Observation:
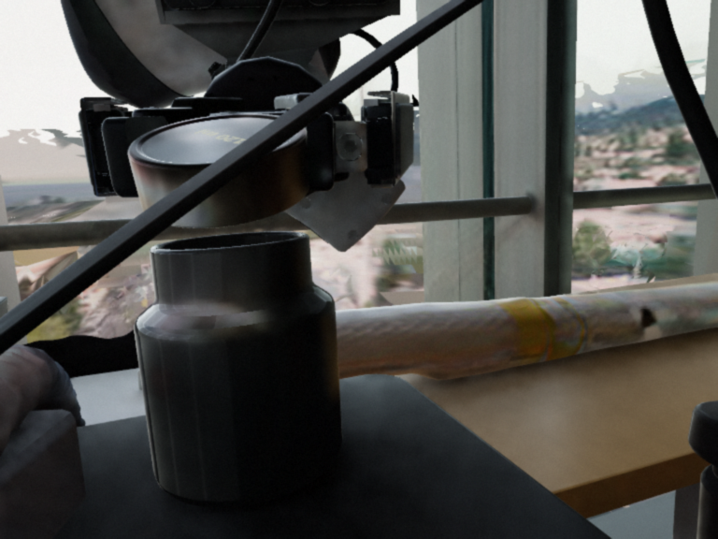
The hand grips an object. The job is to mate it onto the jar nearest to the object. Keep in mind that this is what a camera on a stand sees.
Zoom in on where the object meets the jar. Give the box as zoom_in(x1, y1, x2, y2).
zoom_in(70, 80, 360, 370)
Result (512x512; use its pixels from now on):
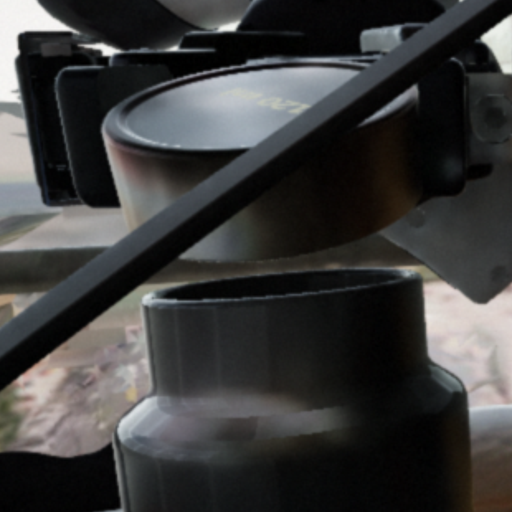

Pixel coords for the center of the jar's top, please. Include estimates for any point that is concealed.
[287, 280]

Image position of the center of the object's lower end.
[282, 197]

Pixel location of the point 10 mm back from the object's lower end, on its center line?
[272, 139]

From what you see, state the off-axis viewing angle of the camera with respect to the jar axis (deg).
85

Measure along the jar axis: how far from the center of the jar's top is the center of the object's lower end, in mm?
13.9 mm

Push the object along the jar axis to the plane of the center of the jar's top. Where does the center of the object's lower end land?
[289, 280]

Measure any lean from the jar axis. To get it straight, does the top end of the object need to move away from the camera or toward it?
Away

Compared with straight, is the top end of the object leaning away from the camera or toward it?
Toward

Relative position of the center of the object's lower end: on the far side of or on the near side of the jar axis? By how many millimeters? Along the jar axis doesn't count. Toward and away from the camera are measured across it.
Unclear from this view: somewhere between 2.0 mm to the near side and 11.0 mm to the far side. I'd look again from closer, or from another side.
